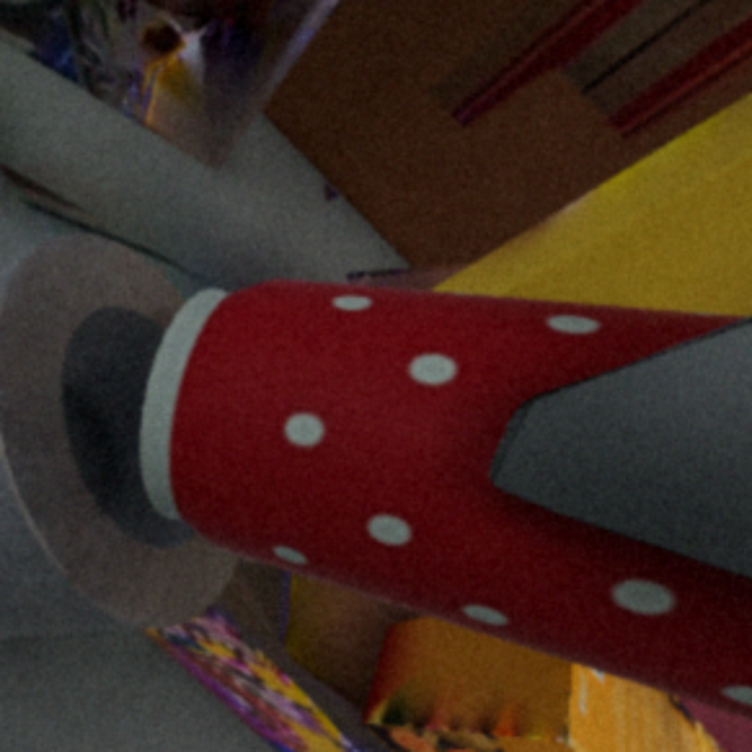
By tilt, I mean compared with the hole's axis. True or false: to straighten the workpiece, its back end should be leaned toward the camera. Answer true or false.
true
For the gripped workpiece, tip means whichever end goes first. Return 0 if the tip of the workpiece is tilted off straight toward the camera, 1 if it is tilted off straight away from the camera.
0
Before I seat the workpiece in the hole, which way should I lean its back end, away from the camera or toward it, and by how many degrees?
Toward the camera, by 2 degrees.
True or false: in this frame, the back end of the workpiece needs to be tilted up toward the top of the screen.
True
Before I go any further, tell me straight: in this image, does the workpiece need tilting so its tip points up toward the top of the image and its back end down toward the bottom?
No
